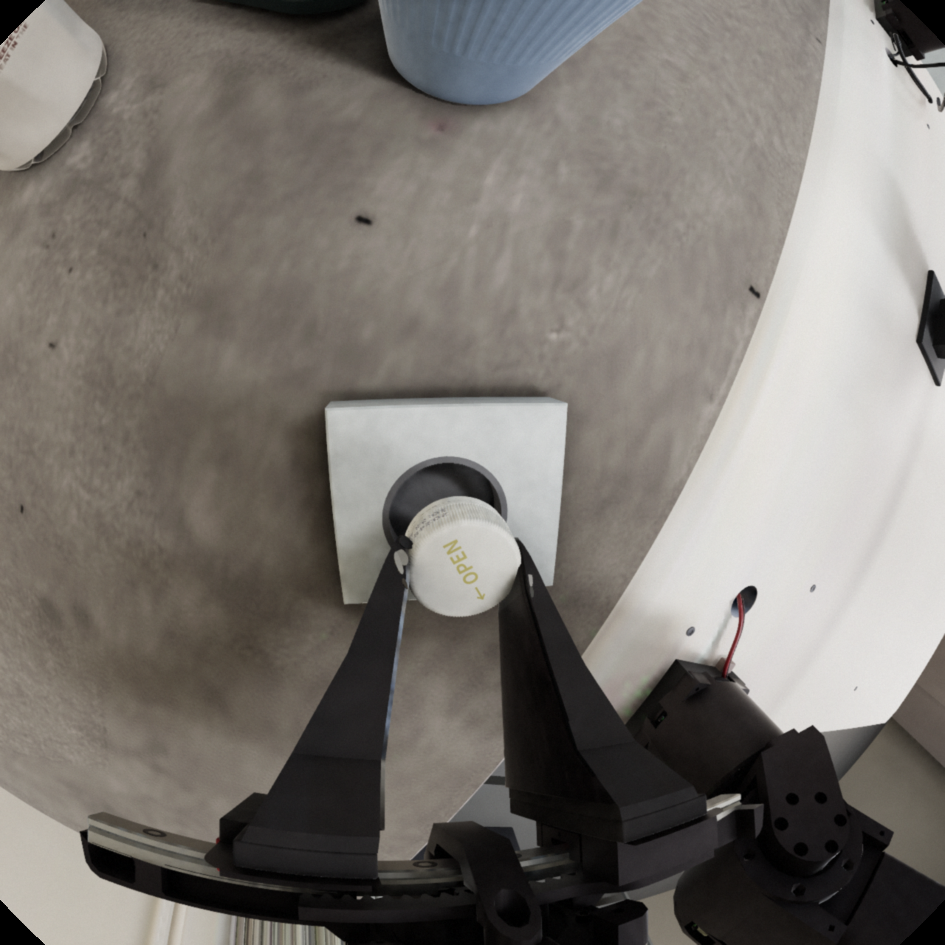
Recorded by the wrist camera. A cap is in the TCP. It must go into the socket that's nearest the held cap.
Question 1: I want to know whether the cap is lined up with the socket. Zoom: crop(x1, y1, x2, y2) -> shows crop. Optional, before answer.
crop(310, 410, 540, 640)
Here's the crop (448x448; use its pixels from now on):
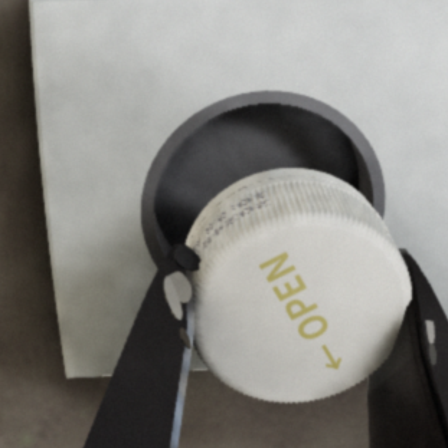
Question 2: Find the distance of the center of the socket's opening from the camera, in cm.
13.4 cm
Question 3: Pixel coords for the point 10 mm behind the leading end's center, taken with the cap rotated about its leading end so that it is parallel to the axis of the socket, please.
(298, 294)
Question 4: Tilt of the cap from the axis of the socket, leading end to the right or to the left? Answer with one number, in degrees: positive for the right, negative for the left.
2
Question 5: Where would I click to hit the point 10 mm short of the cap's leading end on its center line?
(296, 297)
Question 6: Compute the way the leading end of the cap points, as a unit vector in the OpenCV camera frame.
[-0.19, -0.33, 0.93]
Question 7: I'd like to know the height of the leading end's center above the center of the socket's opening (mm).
12
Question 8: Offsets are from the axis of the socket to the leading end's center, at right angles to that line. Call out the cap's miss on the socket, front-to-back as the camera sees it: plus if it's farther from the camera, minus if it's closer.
+4 mm
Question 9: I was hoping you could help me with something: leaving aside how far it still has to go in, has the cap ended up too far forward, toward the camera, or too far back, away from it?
back
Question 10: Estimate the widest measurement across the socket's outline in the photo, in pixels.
221
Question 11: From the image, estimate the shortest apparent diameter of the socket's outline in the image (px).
201
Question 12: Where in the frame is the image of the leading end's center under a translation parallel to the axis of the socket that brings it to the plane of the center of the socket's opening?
(272, 230)
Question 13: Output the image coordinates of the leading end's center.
(285, 262)
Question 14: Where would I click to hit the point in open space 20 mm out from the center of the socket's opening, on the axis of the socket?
(287, 267)
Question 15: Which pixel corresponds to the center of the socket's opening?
(265, 210)
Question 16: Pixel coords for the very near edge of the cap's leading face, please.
(250, 174)
